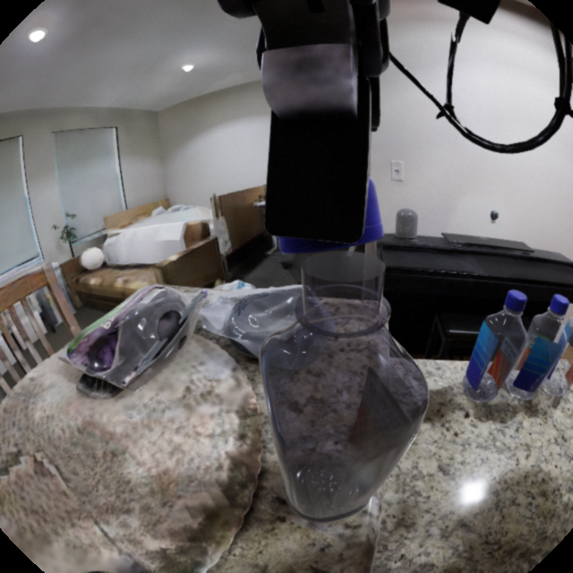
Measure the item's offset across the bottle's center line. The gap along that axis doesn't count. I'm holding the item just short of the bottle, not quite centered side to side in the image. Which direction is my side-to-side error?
Leftward.

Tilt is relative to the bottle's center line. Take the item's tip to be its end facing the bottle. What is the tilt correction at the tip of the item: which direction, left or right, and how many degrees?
Left, 9°

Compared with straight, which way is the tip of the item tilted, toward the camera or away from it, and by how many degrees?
Toward the camera, 11°

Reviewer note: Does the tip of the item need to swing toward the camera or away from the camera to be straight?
The tip needs to swing 11° away from the camera.
